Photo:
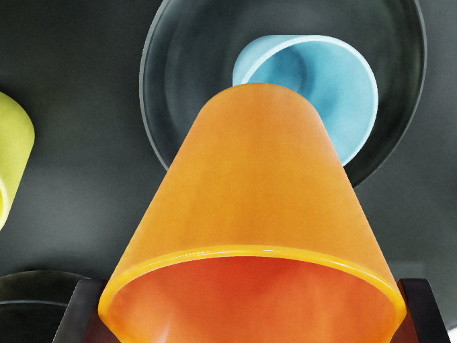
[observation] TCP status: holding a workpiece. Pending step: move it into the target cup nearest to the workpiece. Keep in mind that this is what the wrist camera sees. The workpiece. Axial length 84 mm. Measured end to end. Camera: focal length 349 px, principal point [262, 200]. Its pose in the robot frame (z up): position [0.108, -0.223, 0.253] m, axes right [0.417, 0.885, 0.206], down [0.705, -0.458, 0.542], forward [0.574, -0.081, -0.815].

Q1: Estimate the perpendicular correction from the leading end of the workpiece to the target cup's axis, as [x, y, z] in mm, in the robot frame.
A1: [16.7, 26.9, 0.0]
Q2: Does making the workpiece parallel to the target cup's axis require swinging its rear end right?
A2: yes
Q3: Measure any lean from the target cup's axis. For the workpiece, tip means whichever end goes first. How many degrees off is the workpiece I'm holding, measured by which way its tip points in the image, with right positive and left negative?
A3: 12.3°
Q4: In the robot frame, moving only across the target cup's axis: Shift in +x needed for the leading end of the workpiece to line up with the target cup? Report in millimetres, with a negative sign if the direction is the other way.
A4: +17
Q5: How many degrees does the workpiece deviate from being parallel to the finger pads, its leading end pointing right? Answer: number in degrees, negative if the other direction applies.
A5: +0.2
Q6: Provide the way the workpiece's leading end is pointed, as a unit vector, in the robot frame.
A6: [-0.12, 0.29, -0.95]
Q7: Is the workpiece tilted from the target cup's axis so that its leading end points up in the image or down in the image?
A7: up
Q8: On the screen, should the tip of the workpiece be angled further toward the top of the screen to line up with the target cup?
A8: No
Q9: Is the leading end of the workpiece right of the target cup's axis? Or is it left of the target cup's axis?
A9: left
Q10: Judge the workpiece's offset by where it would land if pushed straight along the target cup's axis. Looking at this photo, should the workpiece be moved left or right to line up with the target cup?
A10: It should be moved right.
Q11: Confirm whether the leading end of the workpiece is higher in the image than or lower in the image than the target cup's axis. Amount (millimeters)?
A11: higher, 4 mm
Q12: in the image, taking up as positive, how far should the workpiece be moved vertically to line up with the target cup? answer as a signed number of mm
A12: -4 mm
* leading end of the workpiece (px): [259, 139]
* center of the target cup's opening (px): [307, 118]
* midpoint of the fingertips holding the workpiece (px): [253, 268]
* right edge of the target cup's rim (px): [373, 113]
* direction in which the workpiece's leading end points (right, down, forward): [0.01, -0.73, 0.68]
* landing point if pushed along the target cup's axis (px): [247, 116]
